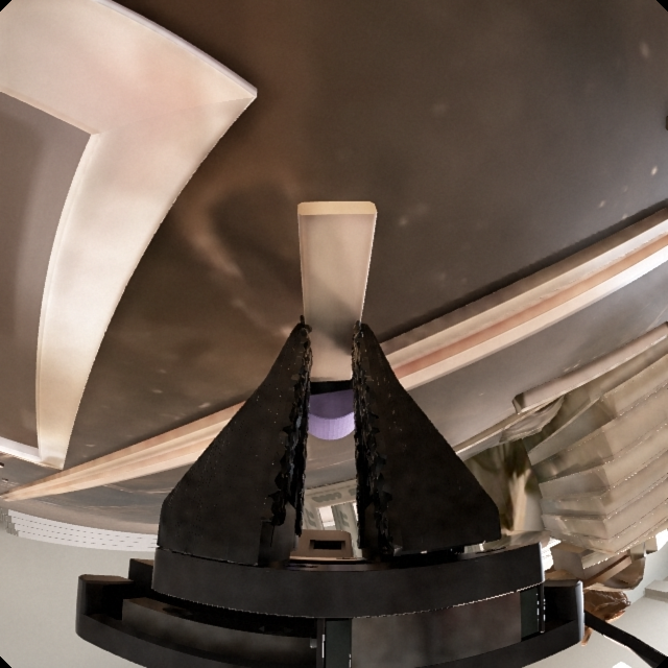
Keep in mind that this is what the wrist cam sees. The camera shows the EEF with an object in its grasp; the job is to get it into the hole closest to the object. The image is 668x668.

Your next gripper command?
Twist the object 6° counterclockwise, as seen from its tail end. Then push it straight in.
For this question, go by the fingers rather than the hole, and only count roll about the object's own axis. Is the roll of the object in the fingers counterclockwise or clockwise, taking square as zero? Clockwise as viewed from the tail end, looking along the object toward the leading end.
Counterclockwise
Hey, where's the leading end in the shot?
(330, 375)
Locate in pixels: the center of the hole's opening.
(330, 383)
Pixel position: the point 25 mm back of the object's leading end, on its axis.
(331, 342)
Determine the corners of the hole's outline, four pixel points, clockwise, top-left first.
(306, 379), (351, 372), (354, 388), (309, 395)
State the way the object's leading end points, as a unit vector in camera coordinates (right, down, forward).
[-0.03, 0.58, 0.82]
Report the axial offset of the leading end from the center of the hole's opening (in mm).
8.0
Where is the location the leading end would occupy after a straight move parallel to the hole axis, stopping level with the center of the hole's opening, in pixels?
(329, 383)
